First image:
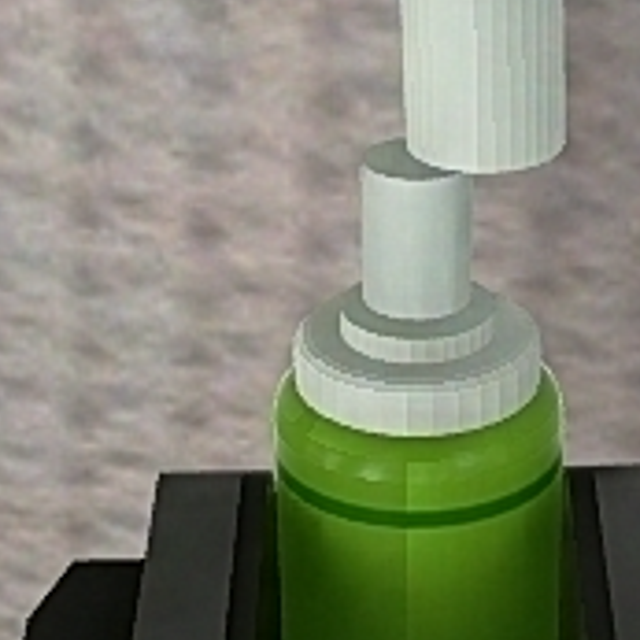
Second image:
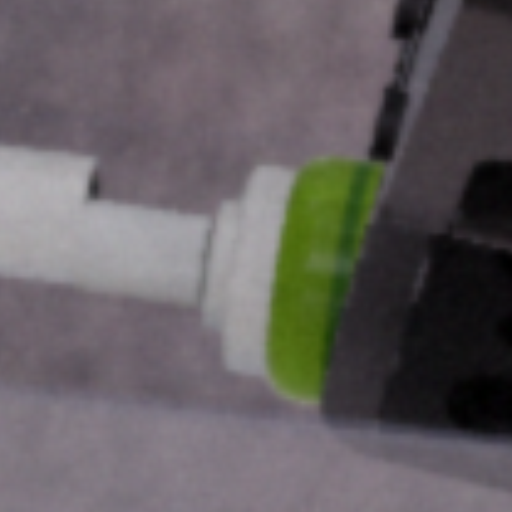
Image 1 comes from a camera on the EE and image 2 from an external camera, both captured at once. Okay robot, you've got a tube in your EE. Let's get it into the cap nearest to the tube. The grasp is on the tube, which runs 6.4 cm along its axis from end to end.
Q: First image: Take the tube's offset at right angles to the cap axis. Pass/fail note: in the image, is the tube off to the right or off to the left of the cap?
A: Off to the left
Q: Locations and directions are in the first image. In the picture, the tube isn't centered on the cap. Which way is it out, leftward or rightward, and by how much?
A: Leftward, 4.0 mm
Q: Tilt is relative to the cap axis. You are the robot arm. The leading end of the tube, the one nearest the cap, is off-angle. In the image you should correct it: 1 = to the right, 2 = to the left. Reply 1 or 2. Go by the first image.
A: 2
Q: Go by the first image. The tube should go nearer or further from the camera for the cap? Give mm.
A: Further, 1.7 mm.
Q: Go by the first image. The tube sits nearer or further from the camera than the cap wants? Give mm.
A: Nearer, 1.7 mm.
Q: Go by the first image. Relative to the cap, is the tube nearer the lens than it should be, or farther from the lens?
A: Nearer
